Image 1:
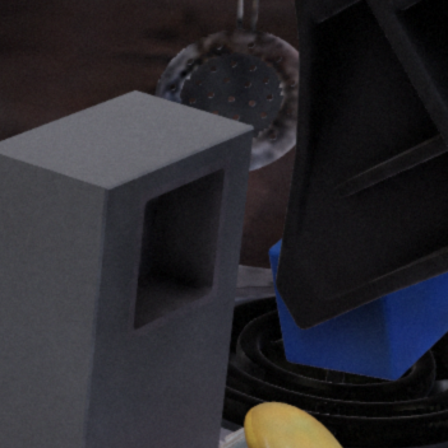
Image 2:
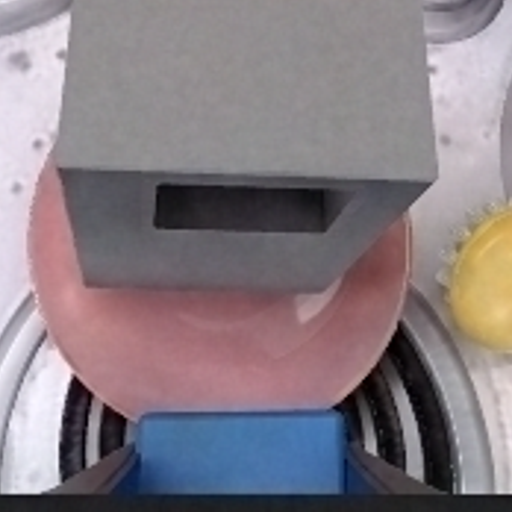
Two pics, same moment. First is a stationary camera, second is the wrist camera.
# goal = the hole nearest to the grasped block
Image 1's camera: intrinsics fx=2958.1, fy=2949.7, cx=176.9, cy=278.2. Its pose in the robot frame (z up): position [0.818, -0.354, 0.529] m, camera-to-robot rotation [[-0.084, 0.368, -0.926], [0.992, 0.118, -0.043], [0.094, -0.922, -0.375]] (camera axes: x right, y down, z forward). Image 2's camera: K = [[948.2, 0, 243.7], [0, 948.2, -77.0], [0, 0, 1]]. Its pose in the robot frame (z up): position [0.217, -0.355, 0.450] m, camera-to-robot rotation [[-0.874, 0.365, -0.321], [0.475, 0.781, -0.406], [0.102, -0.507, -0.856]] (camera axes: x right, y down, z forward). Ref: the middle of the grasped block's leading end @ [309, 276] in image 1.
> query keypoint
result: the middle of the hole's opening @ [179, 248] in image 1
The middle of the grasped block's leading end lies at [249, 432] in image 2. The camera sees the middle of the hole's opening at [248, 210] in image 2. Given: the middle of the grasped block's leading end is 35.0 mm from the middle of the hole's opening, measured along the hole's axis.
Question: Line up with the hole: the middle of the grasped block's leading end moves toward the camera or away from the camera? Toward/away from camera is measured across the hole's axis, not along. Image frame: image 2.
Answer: away
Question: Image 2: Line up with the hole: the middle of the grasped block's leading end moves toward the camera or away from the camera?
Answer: away
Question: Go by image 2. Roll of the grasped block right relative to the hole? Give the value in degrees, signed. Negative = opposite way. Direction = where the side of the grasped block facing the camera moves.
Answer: -12
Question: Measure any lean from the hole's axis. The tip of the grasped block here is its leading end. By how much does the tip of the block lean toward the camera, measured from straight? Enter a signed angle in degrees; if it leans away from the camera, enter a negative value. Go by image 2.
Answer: -9°
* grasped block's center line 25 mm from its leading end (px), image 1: [405, 291]
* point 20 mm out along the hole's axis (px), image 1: [252, 272]
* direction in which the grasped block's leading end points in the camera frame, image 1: [-0.82, -0.13, 0.55]
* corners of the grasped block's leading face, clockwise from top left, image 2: [136, 410], [343, 407], [348, 450], [169, 453]
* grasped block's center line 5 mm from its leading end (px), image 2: [249, 468]
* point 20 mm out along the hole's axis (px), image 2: [247, 331]
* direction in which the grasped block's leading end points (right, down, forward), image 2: [0.01, -0.77, 0.64]
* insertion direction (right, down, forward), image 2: [0.01, -0.86, 0.51]
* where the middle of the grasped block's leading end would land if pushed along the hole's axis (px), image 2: [250, 205]
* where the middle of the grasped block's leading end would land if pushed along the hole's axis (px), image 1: [180, 233]
